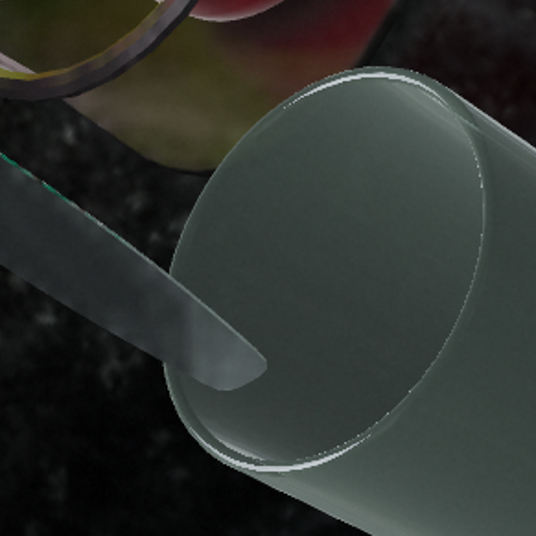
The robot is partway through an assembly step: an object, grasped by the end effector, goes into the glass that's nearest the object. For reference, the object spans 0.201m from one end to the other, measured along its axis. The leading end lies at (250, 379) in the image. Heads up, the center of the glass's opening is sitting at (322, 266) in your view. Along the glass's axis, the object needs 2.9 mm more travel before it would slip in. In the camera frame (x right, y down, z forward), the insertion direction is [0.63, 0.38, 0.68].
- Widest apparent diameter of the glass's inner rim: 407 px
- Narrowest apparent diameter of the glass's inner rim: 274 px
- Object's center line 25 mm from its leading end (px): (161, 323)
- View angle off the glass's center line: 46.9°
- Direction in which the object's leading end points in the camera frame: [0.50, 0.38, 0.78]
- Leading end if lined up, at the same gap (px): (309, 259)
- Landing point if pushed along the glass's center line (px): (262, 385)
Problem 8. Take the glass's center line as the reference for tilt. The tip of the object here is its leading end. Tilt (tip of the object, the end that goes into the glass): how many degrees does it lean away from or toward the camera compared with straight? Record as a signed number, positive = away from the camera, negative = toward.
8.6°
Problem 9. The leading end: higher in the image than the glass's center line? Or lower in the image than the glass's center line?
Lower
